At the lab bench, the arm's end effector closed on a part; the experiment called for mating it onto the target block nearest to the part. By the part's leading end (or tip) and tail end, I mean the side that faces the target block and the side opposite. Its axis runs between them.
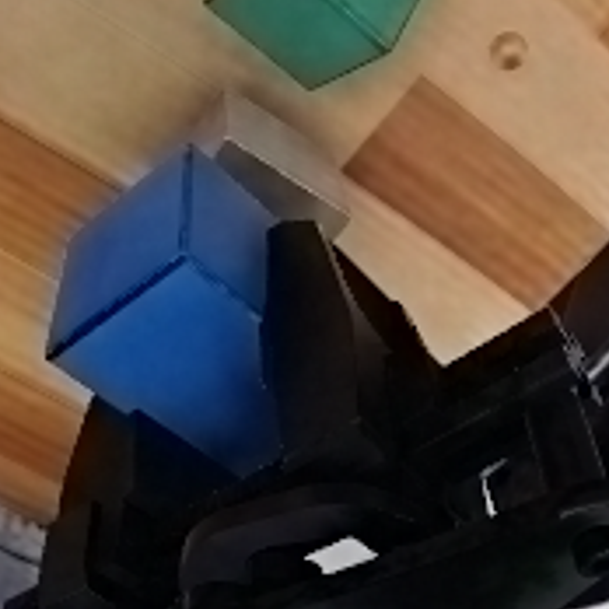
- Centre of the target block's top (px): [246, 236]
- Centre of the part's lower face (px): [250, 294]
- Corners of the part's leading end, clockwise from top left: [65, 238], [189, 136], [413, 345], [295, 414]
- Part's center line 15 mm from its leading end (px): [252, 355]
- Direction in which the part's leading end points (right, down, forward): [0.04, -0.70, 0.71]
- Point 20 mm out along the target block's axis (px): [249, 292]
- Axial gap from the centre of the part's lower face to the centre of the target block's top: 18.0 mm
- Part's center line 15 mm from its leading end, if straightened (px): [252, 344]
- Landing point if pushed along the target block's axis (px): [247, 243]

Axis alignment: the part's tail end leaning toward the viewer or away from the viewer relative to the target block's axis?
Away

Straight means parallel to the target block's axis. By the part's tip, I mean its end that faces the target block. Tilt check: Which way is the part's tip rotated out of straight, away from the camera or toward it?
The tip is rotated 9° toward the camera.

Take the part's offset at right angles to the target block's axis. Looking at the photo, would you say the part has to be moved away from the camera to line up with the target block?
No

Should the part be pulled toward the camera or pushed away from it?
pulled

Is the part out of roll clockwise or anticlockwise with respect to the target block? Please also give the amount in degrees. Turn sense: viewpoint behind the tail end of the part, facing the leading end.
13 degrees clockwise

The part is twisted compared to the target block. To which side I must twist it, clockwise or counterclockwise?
Counterclockwise
